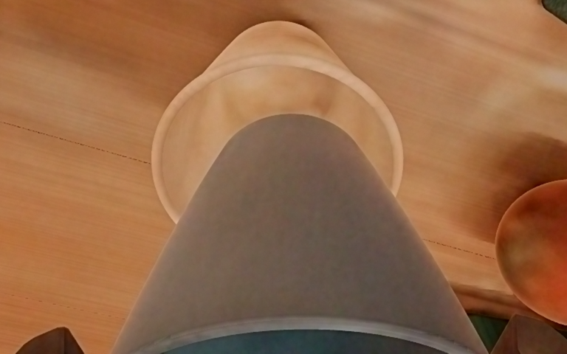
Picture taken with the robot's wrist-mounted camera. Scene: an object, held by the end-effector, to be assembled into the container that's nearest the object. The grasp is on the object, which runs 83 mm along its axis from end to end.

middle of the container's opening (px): [276, 179]
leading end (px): [290, 171]
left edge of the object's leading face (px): [219, 171]
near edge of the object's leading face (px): [292, 110]
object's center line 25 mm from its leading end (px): [292, 225]
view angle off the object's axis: 40°
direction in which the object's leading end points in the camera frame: [-0.01, -0.65, 0.76]
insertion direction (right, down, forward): [0.00, -0.57, 0.82]
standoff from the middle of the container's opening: 4.6 mm
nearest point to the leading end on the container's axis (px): [276, 187]
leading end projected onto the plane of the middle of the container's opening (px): [290, 164]
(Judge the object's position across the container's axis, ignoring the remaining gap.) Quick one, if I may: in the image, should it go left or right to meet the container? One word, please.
left
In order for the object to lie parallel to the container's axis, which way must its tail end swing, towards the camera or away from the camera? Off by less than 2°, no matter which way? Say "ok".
towards
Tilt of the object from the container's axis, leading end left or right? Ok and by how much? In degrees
1° left
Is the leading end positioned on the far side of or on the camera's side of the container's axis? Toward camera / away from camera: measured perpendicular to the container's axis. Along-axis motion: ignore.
camera's side
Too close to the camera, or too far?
Too close.
